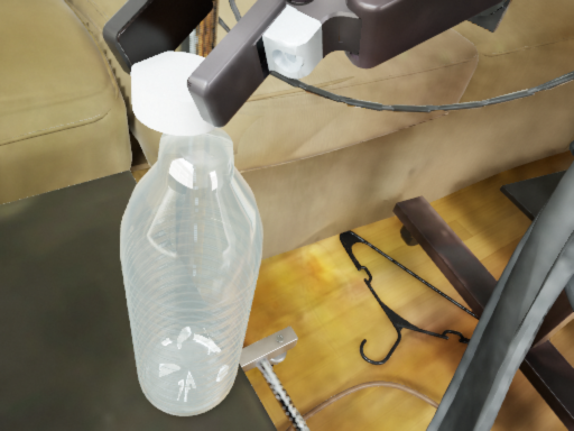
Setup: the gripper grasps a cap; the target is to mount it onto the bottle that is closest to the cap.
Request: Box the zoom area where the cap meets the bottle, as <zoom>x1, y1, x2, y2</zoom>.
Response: <zoom>80, 40, 260, 220</zoom>
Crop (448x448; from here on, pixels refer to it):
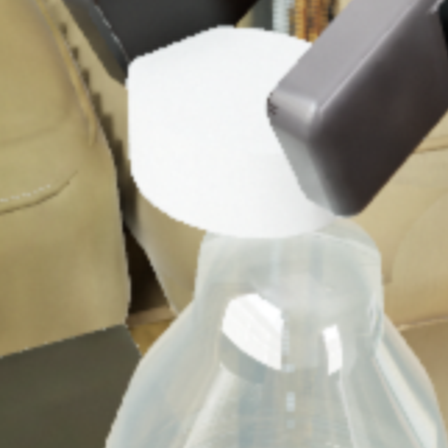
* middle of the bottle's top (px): [291, 256]
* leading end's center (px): [248, 169]
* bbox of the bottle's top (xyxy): [198, 201, 381, 318]
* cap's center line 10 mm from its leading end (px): [251, 101]
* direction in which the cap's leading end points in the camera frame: [-0.20, 0.69, 0.69]
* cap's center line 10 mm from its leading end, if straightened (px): [249, 102]
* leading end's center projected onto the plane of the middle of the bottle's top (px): [248, 246]
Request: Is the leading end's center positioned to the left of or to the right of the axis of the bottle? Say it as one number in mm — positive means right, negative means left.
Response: -6.0
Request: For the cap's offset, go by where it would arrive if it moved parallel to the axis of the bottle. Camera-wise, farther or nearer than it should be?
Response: Farther
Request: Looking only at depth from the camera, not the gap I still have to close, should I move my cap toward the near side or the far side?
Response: Toward the near side.
